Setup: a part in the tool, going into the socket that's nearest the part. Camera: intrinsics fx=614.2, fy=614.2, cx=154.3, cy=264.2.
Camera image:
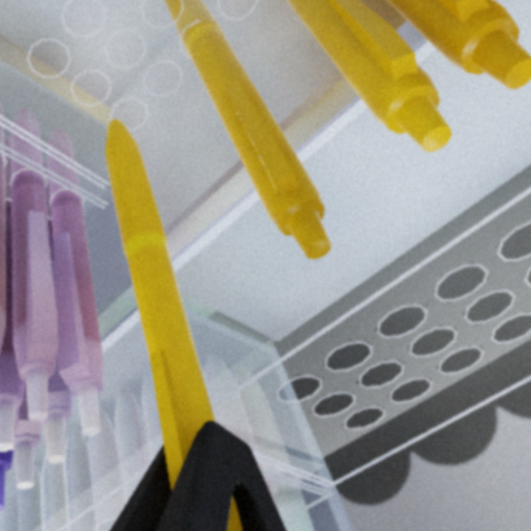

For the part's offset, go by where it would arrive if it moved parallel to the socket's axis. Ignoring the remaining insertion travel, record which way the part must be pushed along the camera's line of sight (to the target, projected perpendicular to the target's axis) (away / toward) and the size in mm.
Away, 1.7 mm
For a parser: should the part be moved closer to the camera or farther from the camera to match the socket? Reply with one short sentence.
It should be moved farther from the camera.
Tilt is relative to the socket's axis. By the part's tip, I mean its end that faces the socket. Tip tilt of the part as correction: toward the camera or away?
As correction, the tip should be tilted 10.3° away from the camera.
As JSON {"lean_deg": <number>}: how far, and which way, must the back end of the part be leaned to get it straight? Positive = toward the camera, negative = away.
{"lean_deg": 10.3}
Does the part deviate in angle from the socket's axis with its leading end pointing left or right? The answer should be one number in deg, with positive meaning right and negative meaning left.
-0.7
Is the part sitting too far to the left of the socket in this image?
Yes
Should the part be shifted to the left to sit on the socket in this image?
No
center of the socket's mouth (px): (128, 114)
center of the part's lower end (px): (114, 121)
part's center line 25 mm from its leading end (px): (128, 177)
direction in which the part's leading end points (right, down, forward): [-0.21, -0.82, 0.54]
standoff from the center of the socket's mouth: 4.2 mm
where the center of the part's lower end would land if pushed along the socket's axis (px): (112, 114)
